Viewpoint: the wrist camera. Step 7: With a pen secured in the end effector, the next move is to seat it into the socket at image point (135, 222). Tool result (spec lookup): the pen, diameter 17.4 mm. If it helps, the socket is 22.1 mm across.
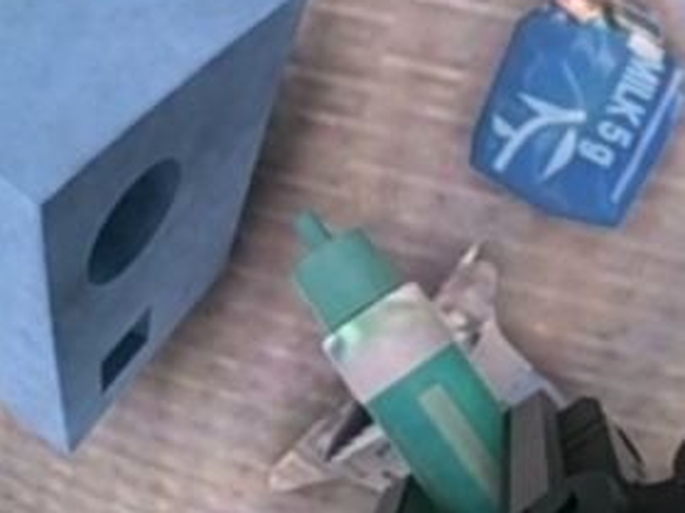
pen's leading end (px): (300, 213)
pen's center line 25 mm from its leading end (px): (390, 345)
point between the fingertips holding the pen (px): (501, 504)
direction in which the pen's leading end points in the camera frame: [-0.57, -0.80, 0.18]
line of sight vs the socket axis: 71.1°
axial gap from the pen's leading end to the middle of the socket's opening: 18.0 mm
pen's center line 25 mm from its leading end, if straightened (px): (435, 300)
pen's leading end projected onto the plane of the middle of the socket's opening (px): (209, 152)

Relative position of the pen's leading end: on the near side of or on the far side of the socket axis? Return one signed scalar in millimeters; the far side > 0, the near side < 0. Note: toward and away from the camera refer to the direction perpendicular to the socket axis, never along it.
11.1

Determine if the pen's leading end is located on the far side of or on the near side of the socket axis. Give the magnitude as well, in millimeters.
11.1 mm to the far side

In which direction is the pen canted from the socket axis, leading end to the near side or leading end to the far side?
far side

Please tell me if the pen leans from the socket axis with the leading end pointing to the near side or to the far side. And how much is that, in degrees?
6.4° to the far side

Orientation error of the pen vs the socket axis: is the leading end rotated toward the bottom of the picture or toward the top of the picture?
up

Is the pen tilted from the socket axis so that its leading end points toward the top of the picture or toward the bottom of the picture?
up
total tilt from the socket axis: 23.6°
